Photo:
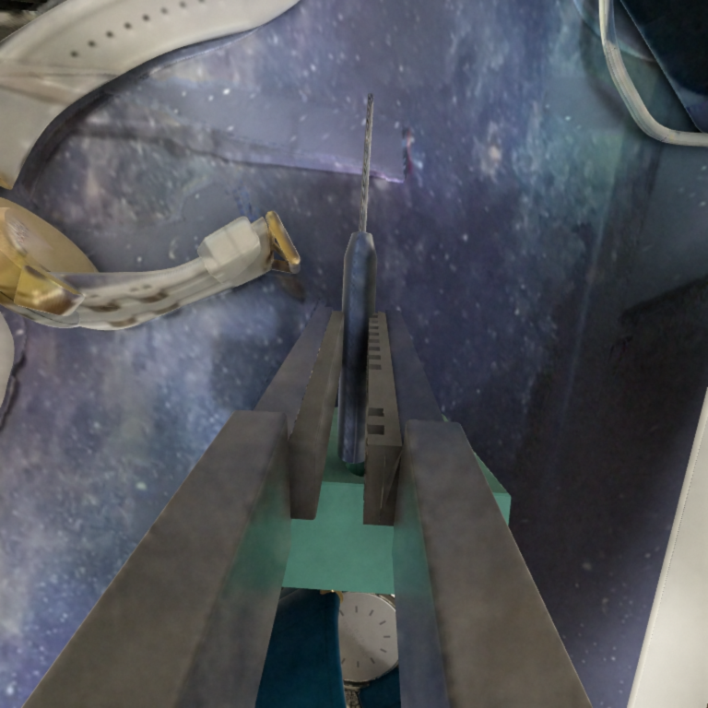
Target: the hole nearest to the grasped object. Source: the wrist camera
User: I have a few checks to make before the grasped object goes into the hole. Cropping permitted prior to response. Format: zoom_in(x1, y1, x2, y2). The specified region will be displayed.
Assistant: zoom_in(220, 280, 480, 540)
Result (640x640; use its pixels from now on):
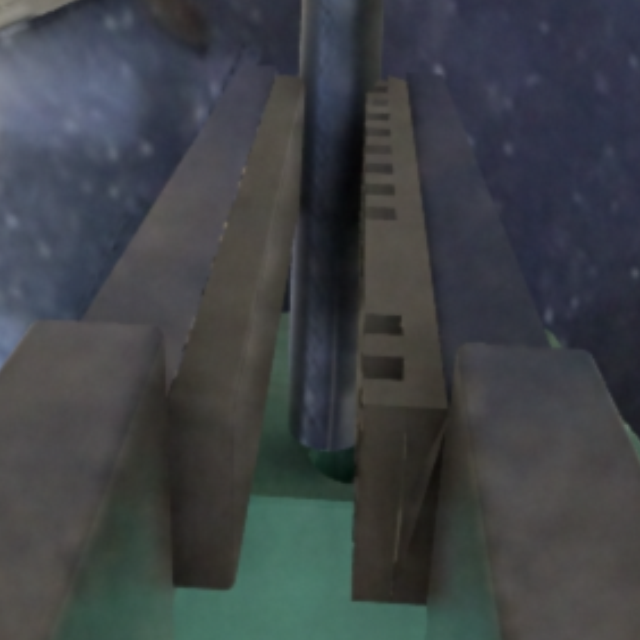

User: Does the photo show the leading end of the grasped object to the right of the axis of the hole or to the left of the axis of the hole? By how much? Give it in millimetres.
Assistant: Left, 2.8 mm

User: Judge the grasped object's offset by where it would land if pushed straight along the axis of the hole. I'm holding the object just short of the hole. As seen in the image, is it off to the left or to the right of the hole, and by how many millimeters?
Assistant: To the left, 2.8 mm

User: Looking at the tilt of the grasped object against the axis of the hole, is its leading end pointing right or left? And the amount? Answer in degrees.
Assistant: Right, 1°

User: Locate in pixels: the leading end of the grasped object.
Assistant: x=326, y=432

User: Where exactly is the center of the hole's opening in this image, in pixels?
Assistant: x=353, y=457

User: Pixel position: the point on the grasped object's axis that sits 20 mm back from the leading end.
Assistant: x=335, y=239

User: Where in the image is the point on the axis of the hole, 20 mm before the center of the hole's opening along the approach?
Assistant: x=365, y=264

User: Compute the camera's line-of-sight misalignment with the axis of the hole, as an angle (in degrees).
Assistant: 68°

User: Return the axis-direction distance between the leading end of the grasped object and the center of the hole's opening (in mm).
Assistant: 2.4 mm

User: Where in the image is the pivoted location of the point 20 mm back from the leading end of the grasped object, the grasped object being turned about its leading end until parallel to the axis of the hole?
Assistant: x=338, y=239

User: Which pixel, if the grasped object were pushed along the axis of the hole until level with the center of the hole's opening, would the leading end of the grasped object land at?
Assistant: x=325, y=455

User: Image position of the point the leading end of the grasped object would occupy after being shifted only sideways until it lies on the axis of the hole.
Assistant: x=354, y=435
